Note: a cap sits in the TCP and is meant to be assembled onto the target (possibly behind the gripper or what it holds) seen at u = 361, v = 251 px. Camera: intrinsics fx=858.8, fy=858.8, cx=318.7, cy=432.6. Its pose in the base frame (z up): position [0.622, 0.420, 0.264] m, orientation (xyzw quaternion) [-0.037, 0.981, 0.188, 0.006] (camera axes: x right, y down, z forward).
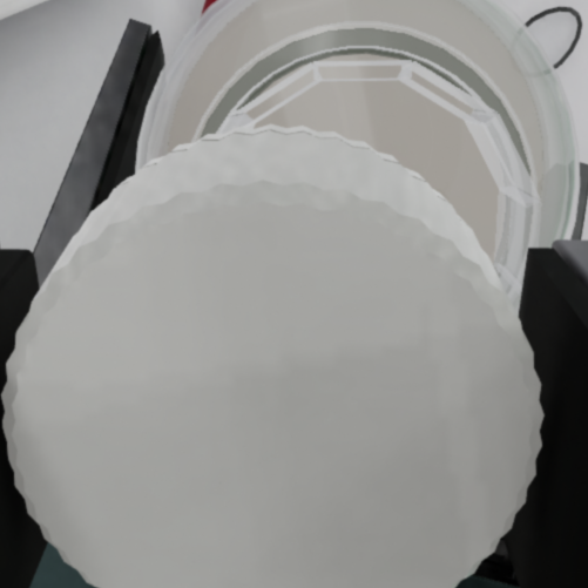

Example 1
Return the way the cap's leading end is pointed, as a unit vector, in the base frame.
[0.06, -0.15, -0.99]
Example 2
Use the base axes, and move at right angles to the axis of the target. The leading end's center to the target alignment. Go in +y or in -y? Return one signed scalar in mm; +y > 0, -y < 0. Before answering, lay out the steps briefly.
Move right ≈ 7.3 mm, along [-1.00, -0.07, 0.00]
Move down in the image ≈ -7.5 mm, along [-0.07, 1.00, 0.00]
y: 7.3 × -0.07 + -7.5 × 1.0 = -8.0 mm
Answer: -8.0
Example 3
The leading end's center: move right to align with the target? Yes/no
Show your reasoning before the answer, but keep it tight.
Leading end at [279, 347], target at [361, 251]
Gap along the axis ≈ 6.0 mm
Pushed straight on, it lands at [284, 330]
Its miss has a component of 77.6 px left
Scale that way ≈ 10.66 px/mm
Offset = 77.6 / 10.66 = 7.3 mm
Answer: Yes
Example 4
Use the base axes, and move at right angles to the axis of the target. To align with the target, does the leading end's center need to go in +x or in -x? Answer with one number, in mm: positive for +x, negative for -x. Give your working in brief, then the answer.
Move right ≈ 7.3 mm, along [-1.00, -0.07, 0.00]
Move down in the image ≈ -7.5 mm, along [-0.07, 1.00, 0.00]
x: 7.3 × -1.0 + -7.5 × -0.07 = -6.8 mm
Answer: -6.8
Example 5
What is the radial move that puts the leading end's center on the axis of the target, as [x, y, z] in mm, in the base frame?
[-6.7, -8.0, 0.0]
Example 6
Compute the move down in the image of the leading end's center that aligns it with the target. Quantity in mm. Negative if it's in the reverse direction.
-7.5
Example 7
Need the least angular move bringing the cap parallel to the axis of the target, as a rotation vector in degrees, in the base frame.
[9, 3, 0]
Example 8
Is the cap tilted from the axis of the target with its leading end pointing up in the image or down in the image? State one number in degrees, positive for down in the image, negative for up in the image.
-9
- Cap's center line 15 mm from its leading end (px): [275, 433]
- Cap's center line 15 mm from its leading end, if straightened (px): [265, 404]
